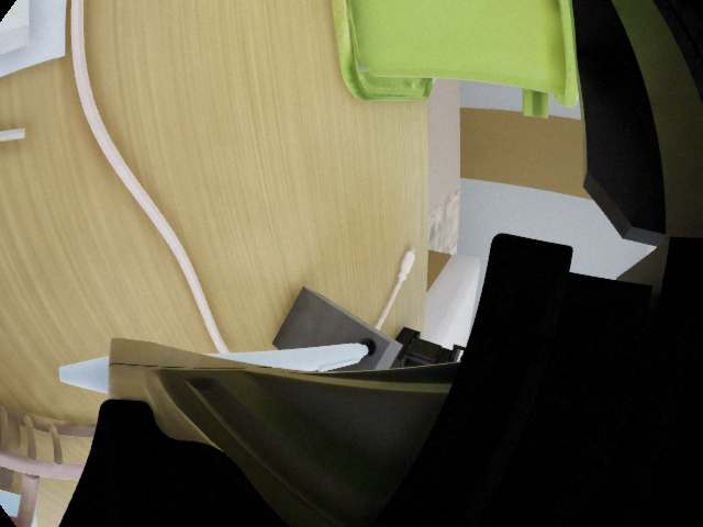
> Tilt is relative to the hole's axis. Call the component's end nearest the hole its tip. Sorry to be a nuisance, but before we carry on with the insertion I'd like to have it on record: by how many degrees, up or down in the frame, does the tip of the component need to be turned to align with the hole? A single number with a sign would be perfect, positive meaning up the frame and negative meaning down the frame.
-7°

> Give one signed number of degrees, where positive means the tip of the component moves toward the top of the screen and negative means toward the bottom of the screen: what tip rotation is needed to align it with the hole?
-7

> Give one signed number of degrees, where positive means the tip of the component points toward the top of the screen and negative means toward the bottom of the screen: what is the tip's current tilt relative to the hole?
7

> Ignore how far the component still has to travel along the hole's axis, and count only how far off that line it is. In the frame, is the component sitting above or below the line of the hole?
Below

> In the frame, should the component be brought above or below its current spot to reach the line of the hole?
Above

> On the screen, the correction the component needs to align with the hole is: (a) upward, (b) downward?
(a) upward

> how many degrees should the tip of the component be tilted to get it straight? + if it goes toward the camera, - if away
+2°

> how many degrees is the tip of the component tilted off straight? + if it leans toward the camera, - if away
-2°

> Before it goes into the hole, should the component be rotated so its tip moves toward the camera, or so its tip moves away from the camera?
It should be rotated so its tip moves toward the camera.

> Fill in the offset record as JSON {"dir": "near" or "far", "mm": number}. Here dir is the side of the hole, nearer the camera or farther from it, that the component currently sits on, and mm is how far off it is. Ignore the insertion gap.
{"dir": "far", "mm": 1.2}

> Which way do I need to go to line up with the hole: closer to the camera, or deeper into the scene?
Closer to the camera.

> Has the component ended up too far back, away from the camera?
Yes
